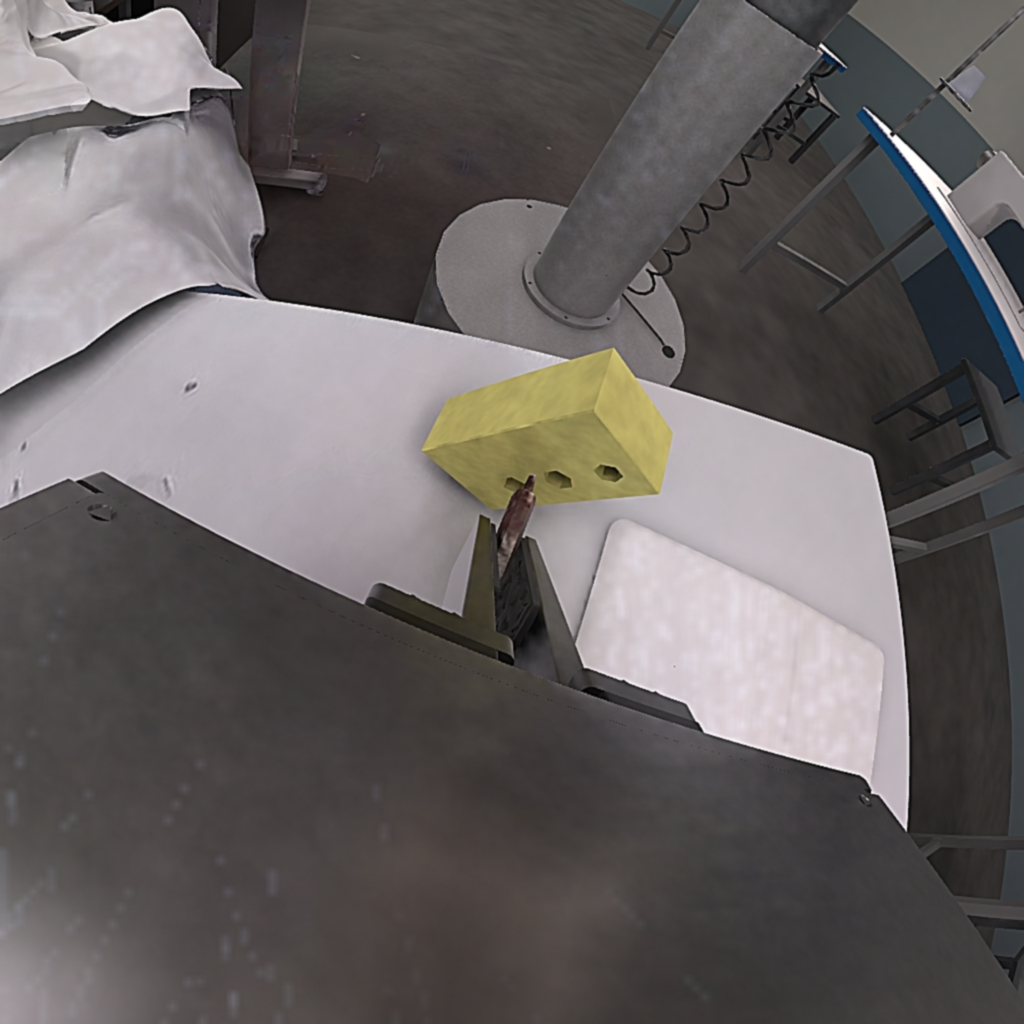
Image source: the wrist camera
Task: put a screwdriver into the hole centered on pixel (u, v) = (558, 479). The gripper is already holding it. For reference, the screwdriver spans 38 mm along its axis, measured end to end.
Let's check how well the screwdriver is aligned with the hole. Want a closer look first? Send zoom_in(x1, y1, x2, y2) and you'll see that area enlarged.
zoom_in(430, 390, 610, 570)
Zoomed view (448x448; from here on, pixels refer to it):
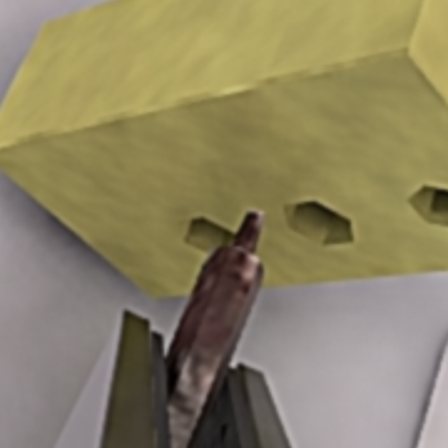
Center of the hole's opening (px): (318, 223)
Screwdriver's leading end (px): (256, 213)
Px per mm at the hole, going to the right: 7.1
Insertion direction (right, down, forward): [0.33, -0.85, 0.42]
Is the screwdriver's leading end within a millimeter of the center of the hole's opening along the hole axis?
No
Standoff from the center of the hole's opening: 4.4 mm
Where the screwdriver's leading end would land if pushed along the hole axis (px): (266, 187)
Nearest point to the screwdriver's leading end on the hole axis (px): (309, 249)
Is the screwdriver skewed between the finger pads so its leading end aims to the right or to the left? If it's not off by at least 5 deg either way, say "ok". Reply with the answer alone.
ok
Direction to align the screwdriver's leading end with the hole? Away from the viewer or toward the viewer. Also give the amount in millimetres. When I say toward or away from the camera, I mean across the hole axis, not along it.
Away, 4.6 mm
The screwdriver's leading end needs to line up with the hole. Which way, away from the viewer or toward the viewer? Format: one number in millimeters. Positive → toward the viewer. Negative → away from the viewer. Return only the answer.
-4.6
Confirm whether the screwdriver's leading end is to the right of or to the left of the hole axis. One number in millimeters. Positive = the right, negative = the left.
-8.5
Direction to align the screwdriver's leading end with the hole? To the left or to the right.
Right
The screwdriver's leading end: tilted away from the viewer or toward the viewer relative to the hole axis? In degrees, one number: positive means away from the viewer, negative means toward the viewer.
-9
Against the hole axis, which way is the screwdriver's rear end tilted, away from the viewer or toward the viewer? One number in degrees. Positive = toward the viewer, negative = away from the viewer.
-9
